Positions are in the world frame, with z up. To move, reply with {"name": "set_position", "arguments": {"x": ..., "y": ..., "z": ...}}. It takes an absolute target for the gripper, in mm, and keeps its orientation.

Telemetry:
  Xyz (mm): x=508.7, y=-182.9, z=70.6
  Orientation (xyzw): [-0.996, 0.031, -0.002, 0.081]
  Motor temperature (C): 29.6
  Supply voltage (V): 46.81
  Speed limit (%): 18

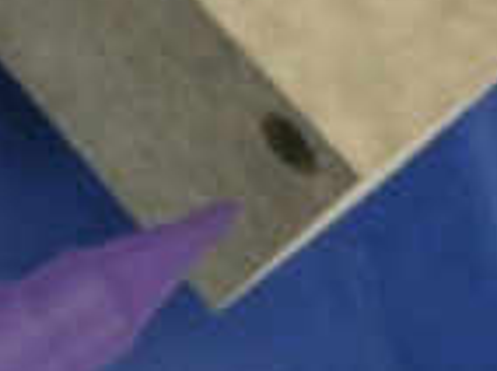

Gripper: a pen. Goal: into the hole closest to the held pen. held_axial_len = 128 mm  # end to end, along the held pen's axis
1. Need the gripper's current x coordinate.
508.7
